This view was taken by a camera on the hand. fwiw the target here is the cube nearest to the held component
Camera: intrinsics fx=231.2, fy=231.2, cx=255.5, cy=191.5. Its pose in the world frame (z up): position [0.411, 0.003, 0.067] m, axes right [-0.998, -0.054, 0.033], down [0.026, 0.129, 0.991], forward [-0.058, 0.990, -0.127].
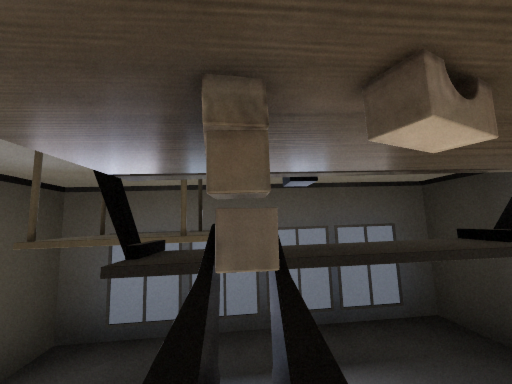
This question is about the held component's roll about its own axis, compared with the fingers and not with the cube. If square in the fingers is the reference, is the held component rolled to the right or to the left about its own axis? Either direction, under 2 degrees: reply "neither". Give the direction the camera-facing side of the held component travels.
right
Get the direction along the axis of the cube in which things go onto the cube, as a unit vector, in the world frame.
[0.00, 0.00, -1.00]
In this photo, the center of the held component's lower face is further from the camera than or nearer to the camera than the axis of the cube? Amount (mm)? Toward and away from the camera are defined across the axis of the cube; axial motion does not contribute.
Hard to tell from this view: somewhere between 1.0 mm further and 20.0 mm further. I'd look again from closer, or from another side.
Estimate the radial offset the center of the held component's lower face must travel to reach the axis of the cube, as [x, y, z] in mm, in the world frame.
[2.2, -4.2, 0.0]
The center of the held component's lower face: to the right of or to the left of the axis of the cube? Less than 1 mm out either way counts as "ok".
right
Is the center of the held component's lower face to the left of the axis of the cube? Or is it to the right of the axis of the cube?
right
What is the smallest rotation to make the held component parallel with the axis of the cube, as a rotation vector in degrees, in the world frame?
[0, -1, 0]
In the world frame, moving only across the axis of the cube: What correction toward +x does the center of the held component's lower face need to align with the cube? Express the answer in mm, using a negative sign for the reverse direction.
2.2
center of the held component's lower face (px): [244, 209]
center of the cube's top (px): [239, 196]
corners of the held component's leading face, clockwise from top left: [214, 207], [277, 207], [266, 210], [216, 210]
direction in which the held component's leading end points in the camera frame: [-0.01, -0.99, 0.13]
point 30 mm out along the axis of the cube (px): [241, 256]
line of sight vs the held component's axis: 87 degrees
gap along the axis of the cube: 6.4 mm
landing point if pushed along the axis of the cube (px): [243, 197]
